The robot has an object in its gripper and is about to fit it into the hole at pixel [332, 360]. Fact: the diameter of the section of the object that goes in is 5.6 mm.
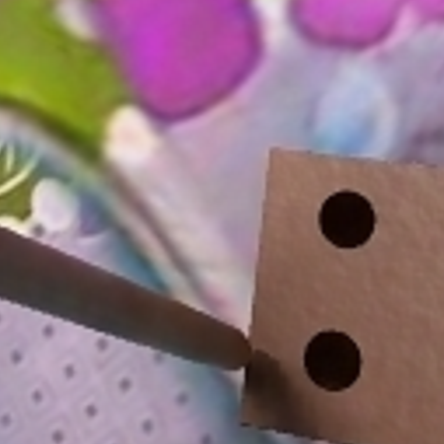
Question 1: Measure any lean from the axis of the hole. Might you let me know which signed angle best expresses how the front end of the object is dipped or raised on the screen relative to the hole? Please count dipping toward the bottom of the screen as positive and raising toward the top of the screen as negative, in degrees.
+2°

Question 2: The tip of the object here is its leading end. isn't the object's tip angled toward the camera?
no

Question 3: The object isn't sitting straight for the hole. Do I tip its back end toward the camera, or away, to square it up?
Away

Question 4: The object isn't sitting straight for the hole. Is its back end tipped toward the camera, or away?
Toward

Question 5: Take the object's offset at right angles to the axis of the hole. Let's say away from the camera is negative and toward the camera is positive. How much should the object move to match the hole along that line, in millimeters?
+9.7 mm

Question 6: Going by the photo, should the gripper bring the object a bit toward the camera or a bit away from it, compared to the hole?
A bit toward the camera, 9.7 mm.

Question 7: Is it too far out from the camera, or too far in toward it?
Too far out from the camera, 9.7 mm.
